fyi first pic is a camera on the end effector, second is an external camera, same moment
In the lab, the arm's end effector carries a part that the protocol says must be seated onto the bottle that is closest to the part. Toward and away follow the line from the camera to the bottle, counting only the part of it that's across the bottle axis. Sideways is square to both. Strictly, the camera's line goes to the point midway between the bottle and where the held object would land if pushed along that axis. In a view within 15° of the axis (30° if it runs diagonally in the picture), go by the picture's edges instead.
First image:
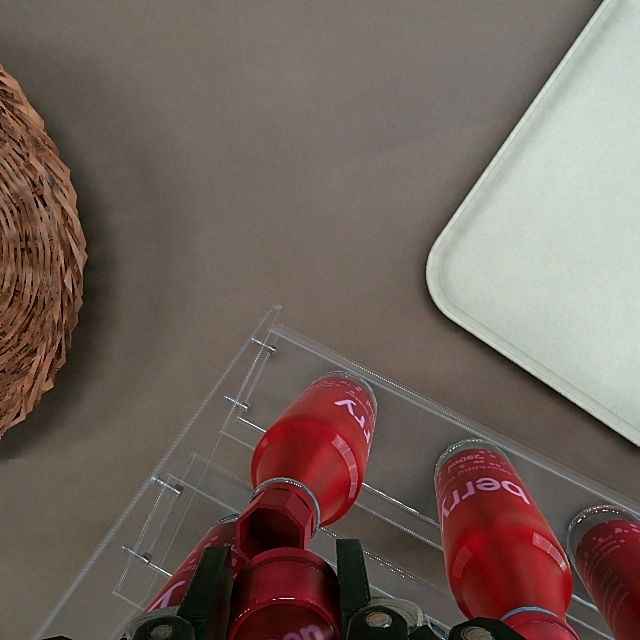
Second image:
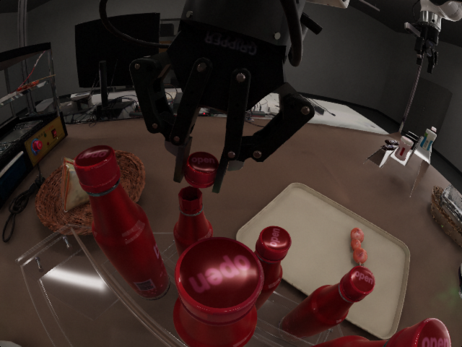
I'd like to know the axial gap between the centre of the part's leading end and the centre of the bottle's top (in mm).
26.5 mm

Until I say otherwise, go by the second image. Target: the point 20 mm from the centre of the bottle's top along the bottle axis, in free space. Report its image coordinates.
(189, 177)

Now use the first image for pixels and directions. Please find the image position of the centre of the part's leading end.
(286, 596)

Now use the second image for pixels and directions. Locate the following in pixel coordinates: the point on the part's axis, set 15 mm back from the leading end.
(202, 163)

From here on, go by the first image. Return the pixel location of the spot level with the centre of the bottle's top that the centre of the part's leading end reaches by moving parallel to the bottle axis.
(305, 548)

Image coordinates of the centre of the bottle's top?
(269, 538)

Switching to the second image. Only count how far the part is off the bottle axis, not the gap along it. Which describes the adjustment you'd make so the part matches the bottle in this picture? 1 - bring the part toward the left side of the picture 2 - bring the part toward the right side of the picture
1

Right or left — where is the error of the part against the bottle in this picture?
Right

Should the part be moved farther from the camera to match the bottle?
Yes

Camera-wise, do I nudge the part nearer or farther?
farther

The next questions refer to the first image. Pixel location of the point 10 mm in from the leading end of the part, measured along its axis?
(285, 624)

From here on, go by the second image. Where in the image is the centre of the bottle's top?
(190, 193)

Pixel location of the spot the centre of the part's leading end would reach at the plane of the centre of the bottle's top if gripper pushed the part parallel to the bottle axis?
(200, 197)

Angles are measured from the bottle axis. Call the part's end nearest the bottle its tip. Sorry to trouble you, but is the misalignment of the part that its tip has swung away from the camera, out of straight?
Yes

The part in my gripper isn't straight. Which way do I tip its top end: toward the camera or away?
Away from the camera.

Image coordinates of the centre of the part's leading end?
(200, 175)

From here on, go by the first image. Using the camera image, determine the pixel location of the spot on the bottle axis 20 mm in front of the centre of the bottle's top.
(251, 571)

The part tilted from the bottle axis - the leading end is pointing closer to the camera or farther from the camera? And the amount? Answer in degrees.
closer, 3°
